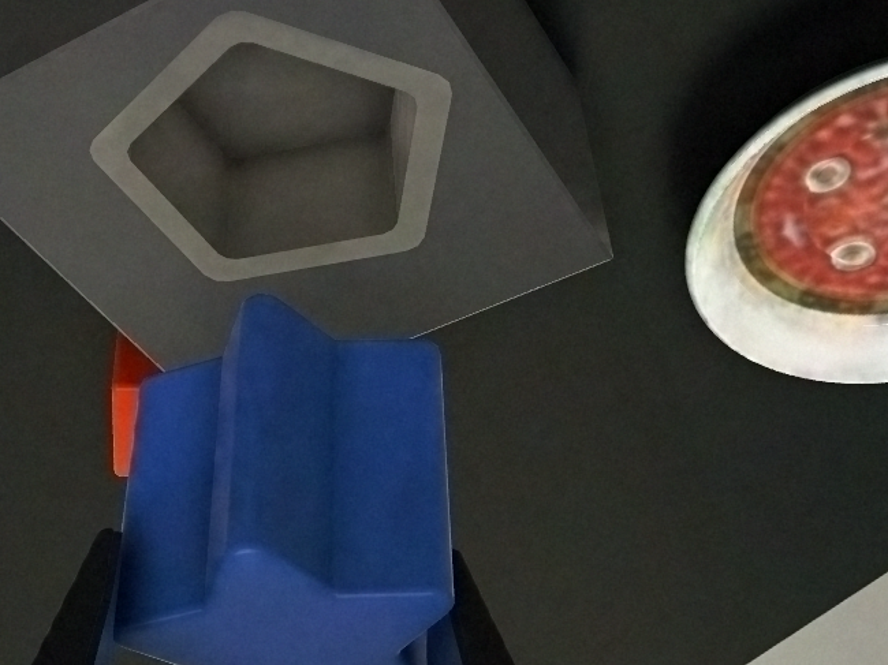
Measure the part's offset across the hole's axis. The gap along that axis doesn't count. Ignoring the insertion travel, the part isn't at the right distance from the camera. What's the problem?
It's too far from the camera.
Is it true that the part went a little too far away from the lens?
Yes
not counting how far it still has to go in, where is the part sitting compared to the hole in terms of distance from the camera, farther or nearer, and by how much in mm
farther, 15.6 mm
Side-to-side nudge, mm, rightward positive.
-2.5 mm
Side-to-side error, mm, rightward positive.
2.5 mm
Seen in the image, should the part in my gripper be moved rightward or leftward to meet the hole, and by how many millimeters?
Leftward, 2.5 mm
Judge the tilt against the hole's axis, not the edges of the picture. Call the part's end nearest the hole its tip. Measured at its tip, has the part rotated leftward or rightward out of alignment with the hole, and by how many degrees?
Rightward, 2°
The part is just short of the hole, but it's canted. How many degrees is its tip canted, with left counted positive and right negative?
-2°
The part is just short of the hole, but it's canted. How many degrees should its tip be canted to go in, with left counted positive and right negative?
+2°
